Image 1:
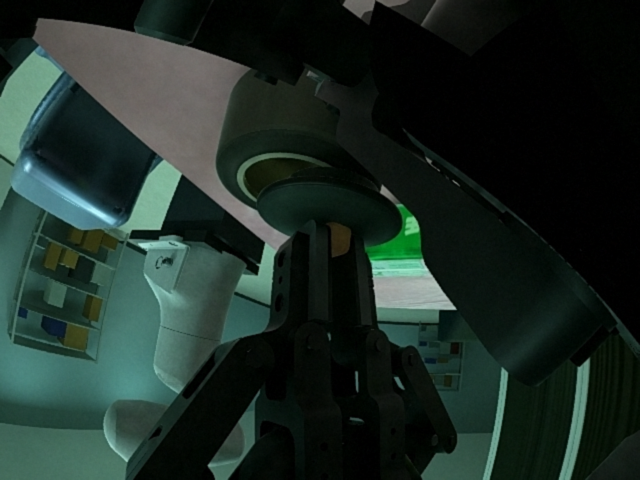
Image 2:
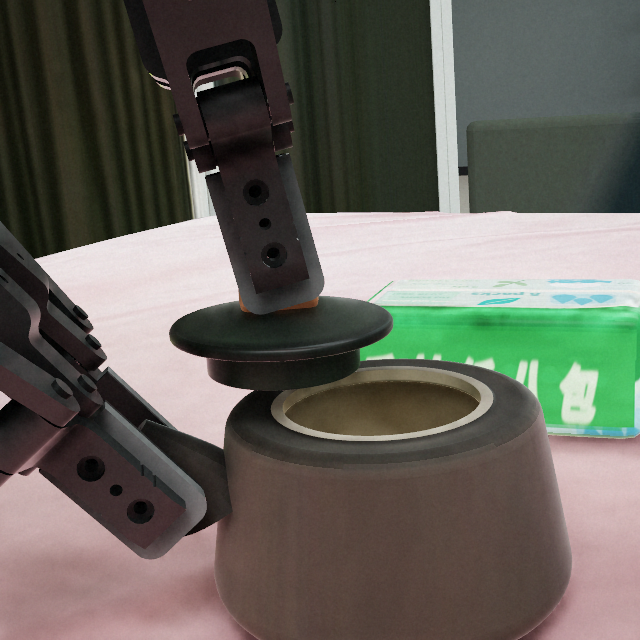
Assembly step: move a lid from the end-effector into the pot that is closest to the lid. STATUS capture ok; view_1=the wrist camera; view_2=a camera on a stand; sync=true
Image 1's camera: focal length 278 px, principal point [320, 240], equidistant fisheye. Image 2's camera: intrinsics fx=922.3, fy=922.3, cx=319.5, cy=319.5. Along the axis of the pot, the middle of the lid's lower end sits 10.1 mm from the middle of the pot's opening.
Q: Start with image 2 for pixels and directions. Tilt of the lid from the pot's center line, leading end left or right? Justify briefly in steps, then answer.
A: Leading end at [284, 366]
10 mm back along its center line: [282, 331]
If it were straight, that would be at [280, 331]
The difference has a component of 1.2 px right
At about 3.67 px/mm, that's 1.2 / 3.67 = 0.3 mm
Its rear end leans asin(0.3 / 10) = 2° that way, so its leading end points left
Answer: left
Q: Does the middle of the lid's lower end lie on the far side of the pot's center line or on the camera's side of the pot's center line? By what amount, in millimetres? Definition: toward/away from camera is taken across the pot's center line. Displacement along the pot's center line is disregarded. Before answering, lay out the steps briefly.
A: Image 2: leading end at [284, 366], pot at [380, 399]
Image 1: leading end at [332, 195], pot at [294, 190]
Let g be the gap along the axis, d the offset away from image 2's camera, and s the offset to the right in image 2
s ≈ -25.7 mm
In image 2 it looks 10.5 mm out along the axis: 0.94 g + 0.33 d + 0.02 s = 10.5
In image 1 it looks 16.3 mm across the axis (right is positive): 0.87 d - 0.49 s = 16.3
Solving: g = 10.2 mm, d = 4.3 mm
Answer: 4.3 mm to the far side
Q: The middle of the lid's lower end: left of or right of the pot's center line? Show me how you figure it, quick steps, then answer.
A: Leading end at [284, 366], pot at [380, 399]
Gap along the axis ≈ 10.1 mm
Pushed straight in, it lands at [287, 401]
Its miss has a component of 93.5 px left
Scale that way ≈ 3.63 px/mm
Offset = 93.5 / 3.63 = 25.8 mm
Answer: left
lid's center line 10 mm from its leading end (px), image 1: [329, 215]
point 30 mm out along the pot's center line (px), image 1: [283, 245]
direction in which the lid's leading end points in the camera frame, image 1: [0.16, -0.93, 0.34]
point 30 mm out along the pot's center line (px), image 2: [373, 292]
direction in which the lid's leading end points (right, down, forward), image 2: [0.05, 0.97, 0.24]
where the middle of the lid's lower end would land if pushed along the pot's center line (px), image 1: [335, 176]
